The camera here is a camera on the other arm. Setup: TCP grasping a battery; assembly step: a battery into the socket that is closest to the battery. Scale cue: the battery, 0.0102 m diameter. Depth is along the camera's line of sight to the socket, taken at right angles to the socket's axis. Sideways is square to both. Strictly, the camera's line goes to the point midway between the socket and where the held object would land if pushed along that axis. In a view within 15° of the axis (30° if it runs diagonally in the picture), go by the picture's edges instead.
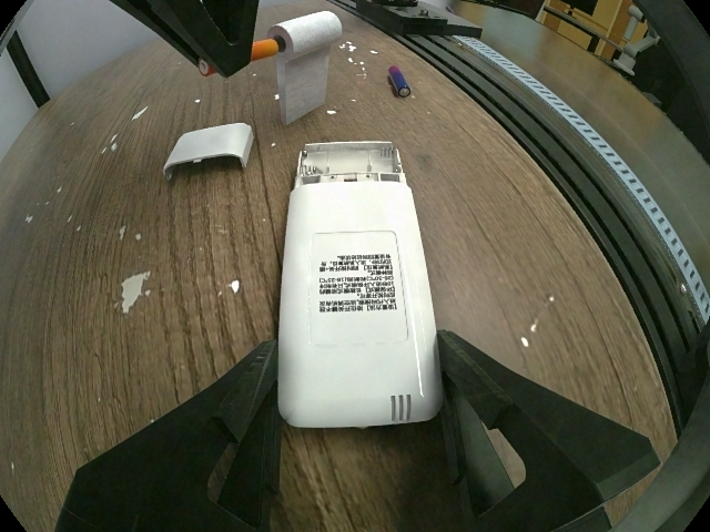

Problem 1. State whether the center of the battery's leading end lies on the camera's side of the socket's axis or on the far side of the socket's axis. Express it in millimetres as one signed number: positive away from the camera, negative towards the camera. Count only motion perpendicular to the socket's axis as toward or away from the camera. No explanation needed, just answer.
0.3
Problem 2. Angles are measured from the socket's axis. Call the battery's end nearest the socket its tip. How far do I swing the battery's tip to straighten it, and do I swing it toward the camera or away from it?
10°, toward the camera
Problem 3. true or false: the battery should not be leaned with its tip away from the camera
true
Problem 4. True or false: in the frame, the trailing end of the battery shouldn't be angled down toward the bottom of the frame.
False
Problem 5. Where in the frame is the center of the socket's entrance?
[279, 43]
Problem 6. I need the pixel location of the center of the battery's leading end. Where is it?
[272, 47]
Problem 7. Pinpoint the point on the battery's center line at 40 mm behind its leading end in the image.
[209, 64]
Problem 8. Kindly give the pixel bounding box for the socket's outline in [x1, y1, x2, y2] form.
[272, 34, 286, 52]
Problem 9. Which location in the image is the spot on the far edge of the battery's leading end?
[265, 49]
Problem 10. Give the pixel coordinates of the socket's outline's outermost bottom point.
[282, 52]
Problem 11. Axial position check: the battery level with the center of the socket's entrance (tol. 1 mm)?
No
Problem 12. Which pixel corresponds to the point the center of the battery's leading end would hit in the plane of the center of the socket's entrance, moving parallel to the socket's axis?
[279, 44]
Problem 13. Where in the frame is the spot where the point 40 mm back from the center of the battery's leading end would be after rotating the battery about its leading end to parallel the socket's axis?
[207, 77]
